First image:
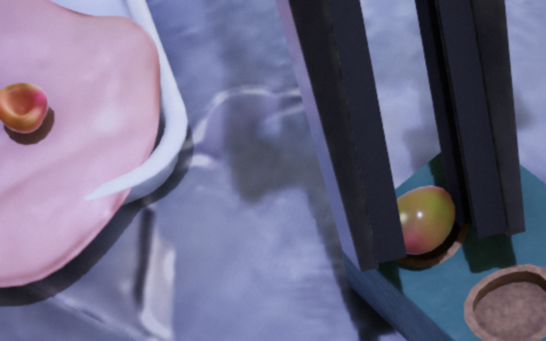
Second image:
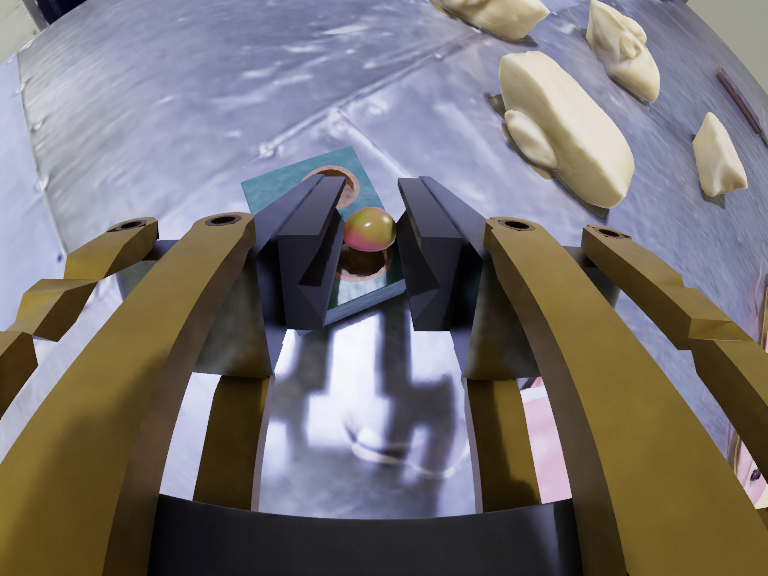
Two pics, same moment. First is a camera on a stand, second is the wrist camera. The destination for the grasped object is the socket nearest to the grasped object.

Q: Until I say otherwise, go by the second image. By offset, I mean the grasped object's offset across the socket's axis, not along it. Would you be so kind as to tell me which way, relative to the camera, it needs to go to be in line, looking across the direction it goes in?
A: Toward the camera

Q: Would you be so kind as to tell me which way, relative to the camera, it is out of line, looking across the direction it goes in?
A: Away from the camera

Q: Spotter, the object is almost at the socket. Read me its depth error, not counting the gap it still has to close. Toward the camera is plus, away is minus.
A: -5.1 mm

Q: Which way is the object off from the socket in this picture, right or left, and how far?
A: Right, 1.1 mm

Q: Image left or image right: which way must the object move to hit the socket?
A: Image left

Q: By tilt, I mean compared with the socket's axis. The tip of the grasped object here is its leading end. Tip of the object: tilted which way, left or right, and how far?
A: 8° to the left

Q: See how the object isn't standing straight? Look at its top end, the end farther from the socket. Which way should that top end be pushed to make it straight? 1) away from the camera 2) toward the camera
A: 2

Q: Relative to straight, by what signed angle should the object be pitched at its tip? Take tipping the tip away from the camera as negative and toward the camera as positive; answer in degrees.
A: -5°
